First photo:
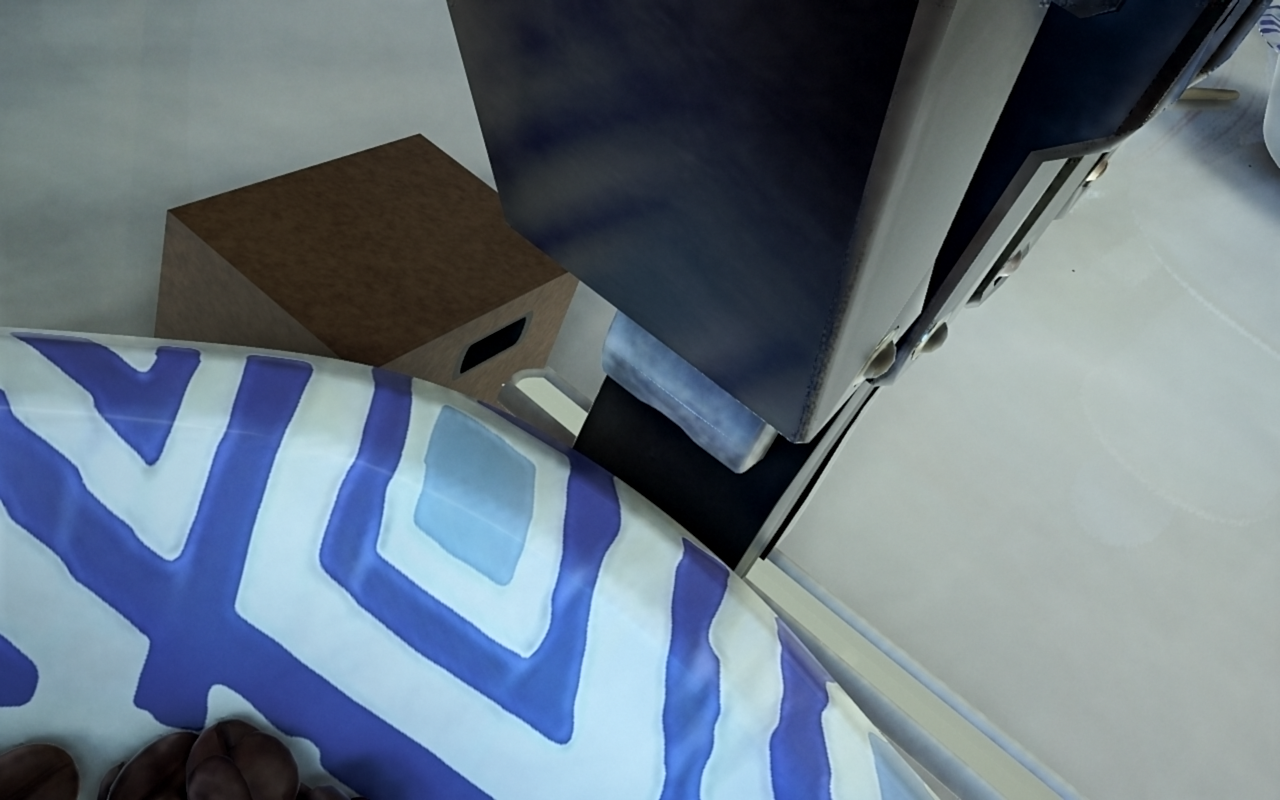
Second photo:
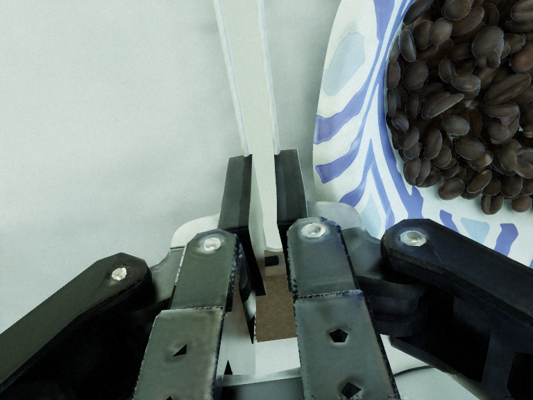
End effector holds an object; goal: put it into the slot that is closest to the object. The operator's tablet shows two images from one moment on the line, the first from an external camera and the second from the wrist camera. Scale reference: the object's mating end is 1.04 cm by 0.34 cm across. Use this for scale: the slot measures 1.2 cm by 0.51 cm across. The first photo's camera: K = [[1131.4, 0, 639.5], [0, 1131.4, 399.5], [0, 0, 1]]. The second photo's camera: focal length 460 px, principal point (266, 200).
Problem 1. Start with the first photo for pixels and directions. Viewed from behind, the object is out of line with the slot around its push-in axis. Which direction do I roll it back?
Counterclockwise

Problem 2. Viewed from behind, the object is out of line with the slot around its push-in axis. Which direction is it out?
Clockwise

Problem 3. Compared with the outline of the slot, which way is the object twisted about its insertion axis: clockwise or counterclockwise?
It's twisted clockwise.

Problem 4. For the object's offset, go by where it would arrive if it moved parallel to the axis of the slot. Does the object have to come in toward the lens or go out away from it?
out

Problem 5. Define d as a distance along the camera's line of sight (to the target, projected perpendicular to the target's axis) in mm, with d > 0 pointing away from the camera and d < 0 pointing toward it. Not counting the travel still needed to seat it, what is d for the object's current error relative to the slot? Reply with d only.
-7.3

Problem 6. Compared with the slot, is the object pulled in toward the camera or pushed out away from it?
Pulled in

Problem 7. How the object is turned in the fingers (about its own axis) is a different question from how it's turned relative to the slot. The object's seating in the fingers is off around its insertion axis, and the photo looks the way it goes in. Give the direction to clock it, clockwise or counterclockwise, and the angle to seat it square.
counterclockwise, 10°
